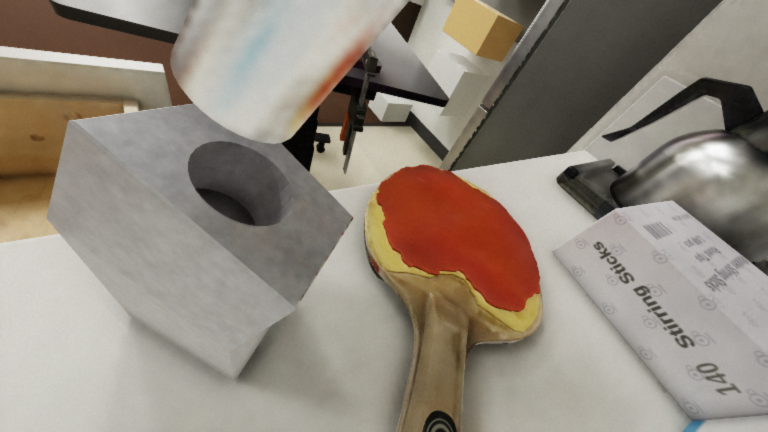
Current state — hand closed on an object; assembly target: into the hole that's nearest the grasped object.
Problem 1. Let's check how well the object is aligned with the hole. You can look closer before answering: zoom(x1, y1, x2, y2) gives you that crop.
zoom(0, 0, 410, 410)
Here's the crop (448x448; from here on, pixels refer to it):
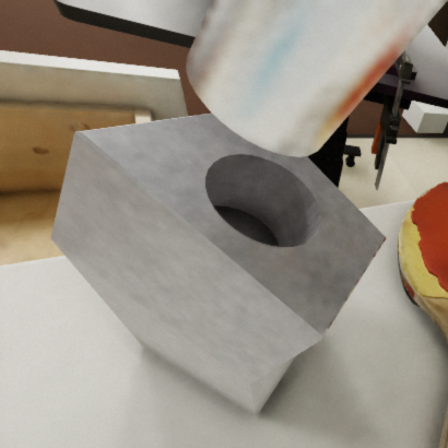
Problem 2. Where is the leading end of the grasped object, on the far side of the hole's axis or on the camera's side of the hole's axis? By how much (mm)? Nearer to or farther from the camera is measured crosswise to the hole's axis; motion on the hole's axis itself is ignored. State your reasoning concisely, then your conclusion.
Leading end at [261, 109], hole at [271, 199]
Gap along the axis ≈ 19.5 mm
Pushed straight in, it lands at [223, 169]
Its miss has a component of 1.3 px away from the camera
Scale that way ≈ 2.81 px/mm
Offset = 1.3 / 2.81 = 0.5 mm
=> 0.5 mm to the far side
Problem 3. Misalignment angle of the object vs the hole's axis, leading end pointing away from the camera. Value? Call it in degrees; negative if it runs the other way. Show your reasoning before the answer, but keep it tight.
If it were straight, the object would be seen about 59° from end-on
It's seen about 59° from end-on
Its tail end leans 59 - 59 = 0°
=> 0
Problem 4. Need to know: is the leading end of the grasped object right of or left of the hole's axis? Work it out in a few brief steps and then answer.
Leading end at [261, 109], hole at [271, 199]
Gap along the axis ≈ 19.5 mm
Pushed straight in, it lands at [223, 169]
Its miss has a component of 56.2 px left
Scale that way ≈ 4.73 px/mm
Offset = 56.2 / 4.73 = 11.9 mm
=> left
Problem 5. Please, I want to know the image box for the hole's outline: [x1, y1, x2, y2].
[205, 154, 320, 247]
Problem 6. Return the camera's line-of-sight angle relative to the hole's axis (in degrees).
47
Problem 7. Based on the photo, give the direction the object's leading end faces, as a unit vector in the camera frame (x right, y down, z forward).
[-0.72, 0.51, 0.46]
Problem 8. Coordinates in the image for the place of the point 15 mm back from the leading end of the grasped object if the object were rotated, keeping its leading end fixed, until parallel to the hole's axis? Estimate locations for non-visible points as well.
[299, 49]
